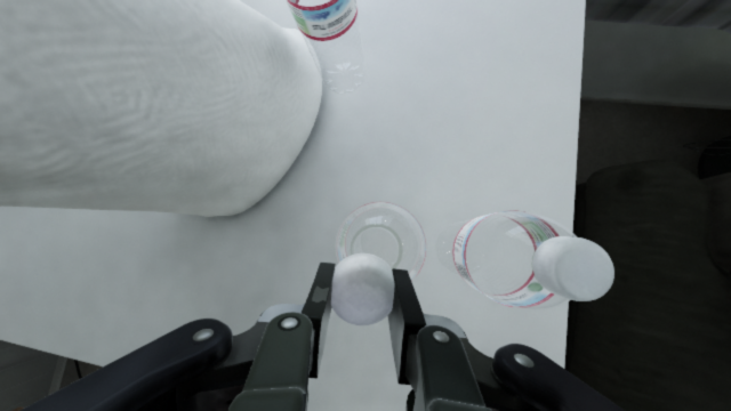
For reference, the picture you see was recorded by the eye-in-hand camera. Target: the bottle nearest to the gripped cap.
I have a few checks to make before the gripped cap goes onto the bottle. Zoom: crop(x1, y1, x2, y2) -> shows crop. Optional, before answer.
crop(260, 180, 440, 360)
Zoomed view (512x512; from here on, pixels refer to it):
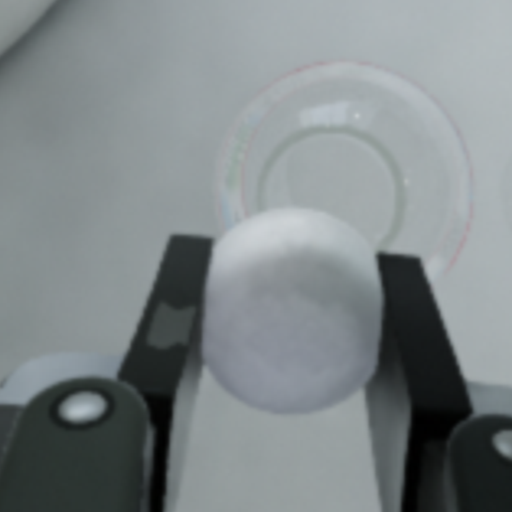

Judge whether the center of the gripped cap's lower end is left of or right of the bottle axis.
Left

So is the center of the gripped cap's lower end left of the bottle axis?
Yes

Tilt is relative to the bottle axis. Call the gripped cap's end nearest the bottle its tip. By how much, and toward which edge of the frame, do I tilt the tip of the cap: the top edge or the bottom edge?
18° toward the bottom edge

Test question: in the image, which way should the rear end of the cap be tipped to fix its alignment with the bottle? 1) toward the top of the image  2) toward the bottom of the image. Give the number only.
1

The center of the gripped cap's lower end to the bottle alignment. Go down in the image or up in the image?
Up

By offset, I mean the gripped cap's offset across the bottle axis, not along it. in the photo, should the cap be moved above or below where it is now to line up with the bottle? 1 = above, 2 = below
1
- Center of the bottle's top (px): (326, 201)
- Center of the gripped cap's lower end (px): (292, 292)
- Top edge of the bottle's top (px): (326, 134)
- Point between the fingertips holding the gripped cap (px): (290, 307)
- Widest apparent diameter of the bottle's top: 135 px
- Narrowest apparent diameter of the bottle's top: 129 px
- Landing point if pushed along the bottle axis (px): (298, 282)
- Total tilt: 19°
